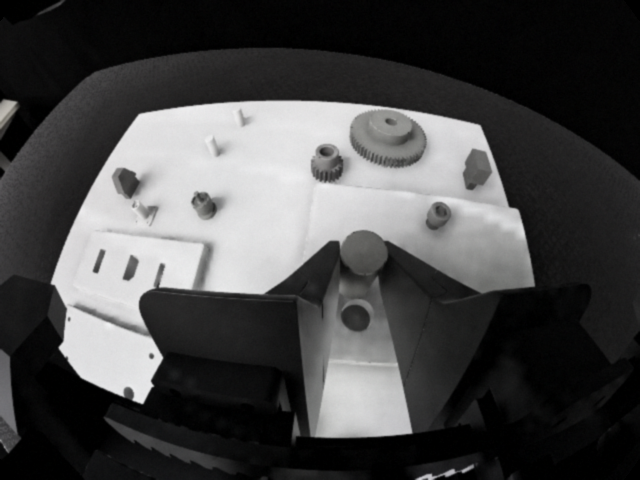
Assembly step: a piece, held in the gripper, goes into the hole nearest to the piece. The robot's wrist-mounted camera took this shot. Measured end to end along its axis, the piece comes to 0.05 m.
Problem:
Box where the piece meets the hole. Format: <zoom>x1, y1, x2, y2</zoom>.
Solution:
<zoom>270, 220, 410, 360</zoom>
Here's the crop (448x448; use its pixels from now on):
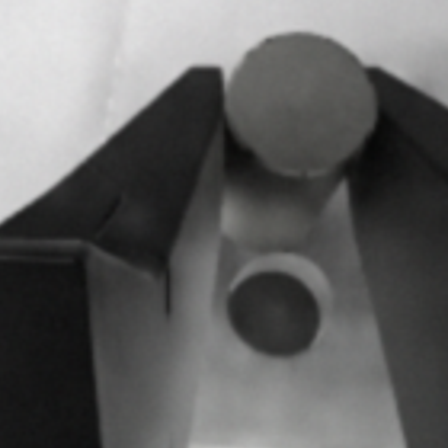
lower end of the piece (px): (266, 204)
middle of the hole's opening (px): (280, 303)
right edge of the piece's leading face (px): (316, 202)
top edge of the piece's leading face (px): (264, 155)
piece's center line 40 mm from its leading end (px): (292, 128)
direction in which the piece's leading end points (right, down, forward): [0.04, 0.37, 0.93]

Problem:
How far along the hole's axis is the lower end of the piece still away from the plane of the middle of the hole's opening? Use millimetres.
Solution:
Unclear from nearly end-on: probably 1 to 15 mm. A look from the side would settle it.
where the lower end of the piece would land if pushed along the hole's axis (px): (264, 211)

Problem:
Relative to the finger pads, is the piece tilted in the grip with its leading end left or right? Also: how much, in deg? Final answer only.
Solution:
0°

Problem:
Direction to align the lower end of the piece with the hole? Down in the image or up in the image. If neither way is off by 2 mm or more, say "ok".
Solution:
down

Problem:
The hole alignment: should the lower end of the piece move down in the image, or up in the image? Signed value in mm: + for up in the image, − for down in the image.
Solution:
-15.4

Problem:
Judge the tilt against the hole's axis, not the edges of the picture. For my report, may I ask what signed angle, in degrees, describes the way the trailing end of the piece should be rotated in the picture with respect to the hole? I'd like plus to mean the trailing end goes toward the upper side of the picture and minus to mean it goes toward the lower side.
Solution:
+5°

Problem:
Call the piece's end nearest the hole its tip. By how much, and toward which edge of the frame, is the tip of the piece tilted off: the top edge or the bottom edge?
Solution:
5° toward the top edge
